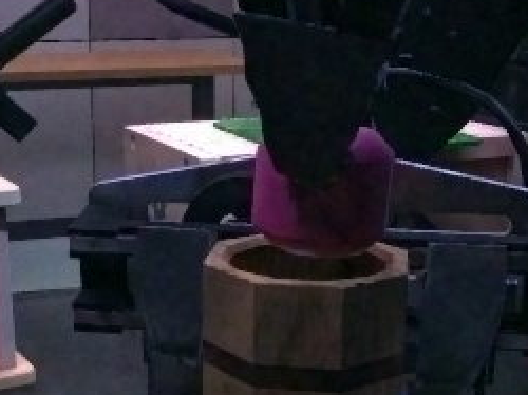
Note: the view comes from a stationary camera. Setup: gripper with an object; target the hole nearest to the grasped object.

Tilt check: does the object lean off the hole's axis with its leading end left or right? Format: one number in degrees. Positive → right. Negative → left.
-3.8
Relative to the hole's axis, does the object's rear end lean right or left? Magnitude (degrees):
Right, 3.8°
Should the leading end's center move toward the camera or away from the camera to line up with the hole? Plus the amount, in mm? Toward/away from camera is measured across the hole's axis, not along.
Away, 1 mm
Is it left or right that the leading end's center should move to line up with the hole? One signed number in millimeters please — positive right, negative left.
-2
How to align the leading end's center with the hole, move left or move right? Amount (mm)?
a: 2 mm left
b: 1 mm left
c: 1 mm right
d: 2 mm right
a
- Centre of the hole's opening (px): x=308, y=256
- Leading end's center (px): x=317, y=245
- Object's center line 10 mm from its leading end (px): x=322, y=199
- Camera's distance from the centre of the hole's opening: 21.6 cm
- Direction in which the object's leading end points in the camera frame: [-0.06, 0.96, 0.27]
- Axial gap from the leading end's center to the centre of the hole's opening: 3 mm
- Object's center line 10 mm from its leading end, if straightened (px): x=318, y=199
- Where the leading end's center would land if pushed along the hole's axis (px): x=317, y=258
